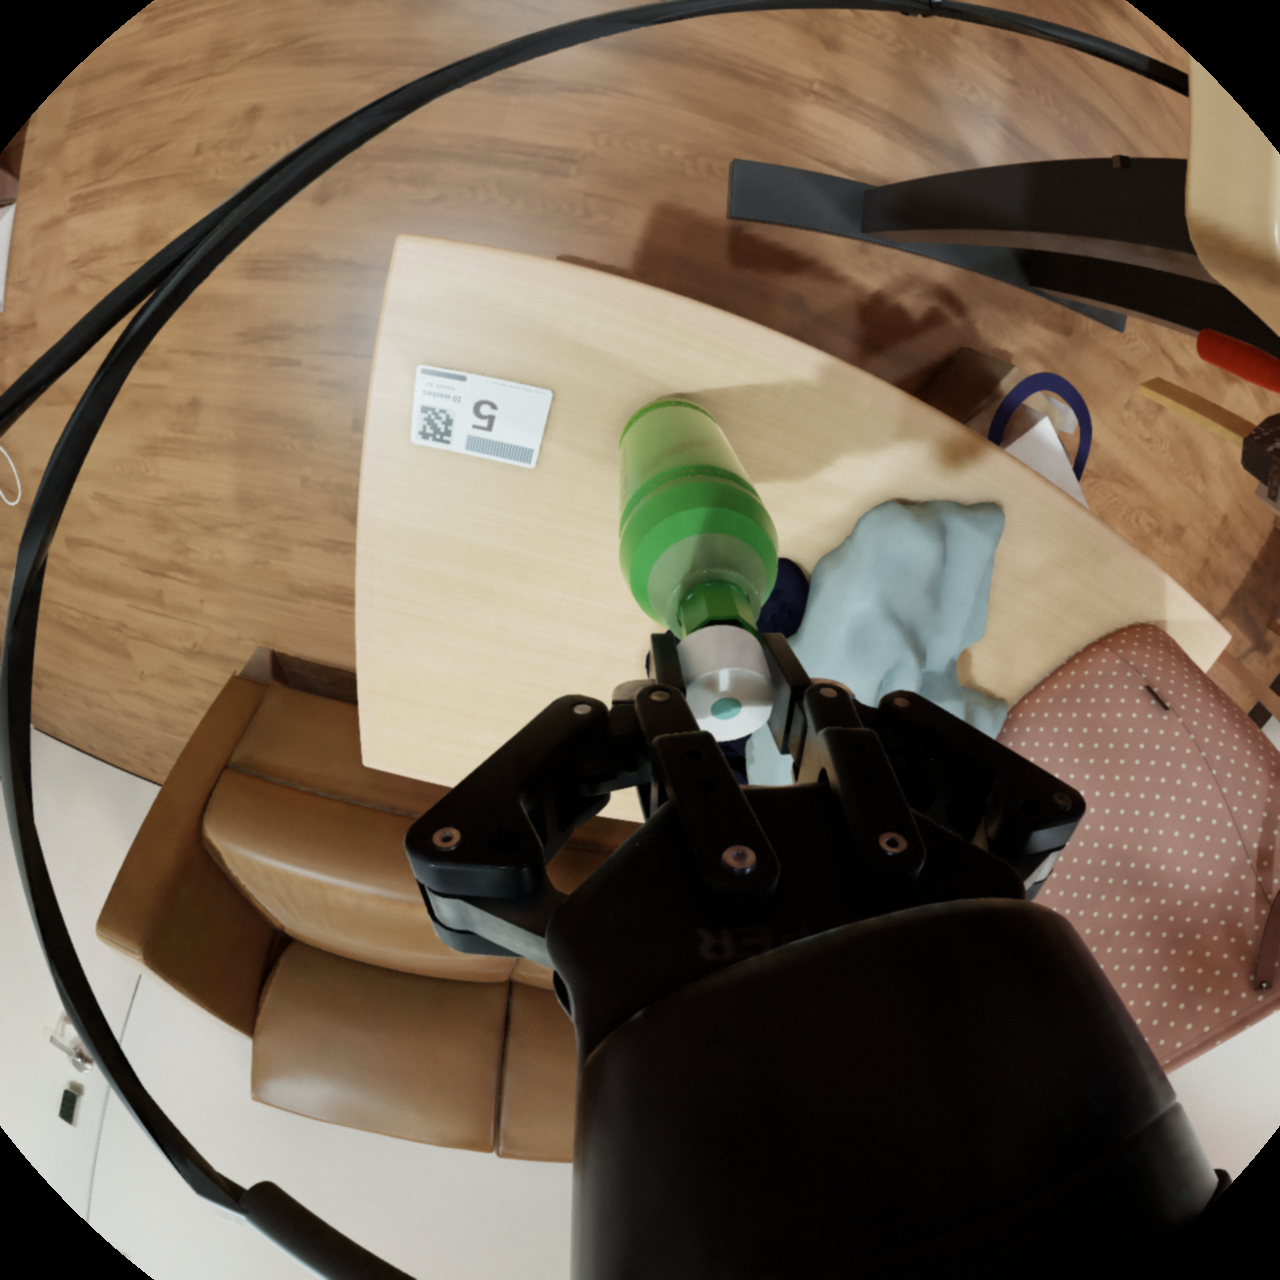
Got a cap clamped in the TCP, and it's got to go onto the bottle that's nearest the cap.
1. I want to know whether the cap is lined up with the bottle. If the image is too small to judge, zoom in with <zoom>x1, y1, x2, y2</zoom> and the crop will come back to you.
<zoom>640, 580, 790, 730</zoom>
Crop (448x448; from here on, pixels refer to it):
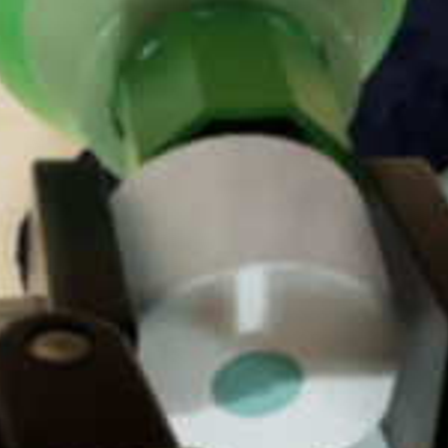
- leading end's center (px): x=228, y=244
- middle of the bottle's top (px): x=244, y=194
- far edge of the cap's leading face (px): x=250, y=341
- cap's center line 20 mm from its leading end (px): x=256, y=380
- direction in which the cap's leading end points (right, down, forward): [-0.04, -0.62, 0.78]
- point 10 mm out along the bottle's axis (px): x=258, y=255
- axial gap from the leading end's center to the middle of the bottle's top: 5 mm
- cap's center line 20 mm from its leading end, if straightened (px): x=256, y=378
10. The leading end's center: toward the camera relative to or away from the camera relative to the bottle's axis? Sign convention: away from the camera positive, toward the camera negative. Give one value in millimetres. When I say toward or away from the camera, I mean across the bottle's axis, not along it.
2
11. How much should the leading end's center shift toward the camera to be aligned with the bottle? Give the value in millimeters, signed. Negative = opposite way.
2
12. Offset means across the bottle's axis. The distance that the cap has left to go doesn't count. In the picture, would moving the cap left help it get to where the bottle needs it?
No
